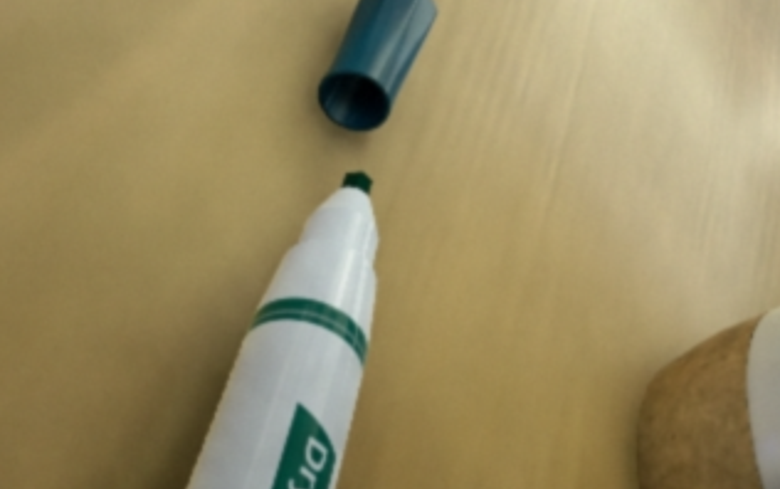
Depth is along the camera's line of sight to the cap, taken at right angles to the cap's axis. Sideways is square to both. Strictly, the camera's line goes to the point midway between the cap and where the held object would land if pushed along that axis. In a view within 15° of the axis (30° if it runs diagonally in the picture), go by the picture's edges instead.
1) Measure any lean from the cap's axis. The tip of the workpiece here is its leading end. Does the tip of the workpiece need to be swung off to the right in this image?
Yes.
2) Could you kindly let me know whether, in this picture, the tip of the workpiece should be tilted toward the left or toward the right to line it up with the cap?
The tip should be tilted toward the right.
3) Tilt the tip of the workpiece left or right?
Right
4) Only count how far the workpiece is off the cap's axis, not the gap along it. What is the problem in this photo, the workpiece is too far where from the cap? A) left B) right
B
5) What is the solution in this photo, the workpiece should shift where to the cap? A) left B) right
A
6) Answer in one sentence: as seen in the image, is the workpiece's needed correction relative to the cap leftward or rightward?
Its needed correction is leftward.
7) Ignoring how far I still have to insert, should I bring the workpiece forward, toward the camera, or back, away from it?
I should bring it back.
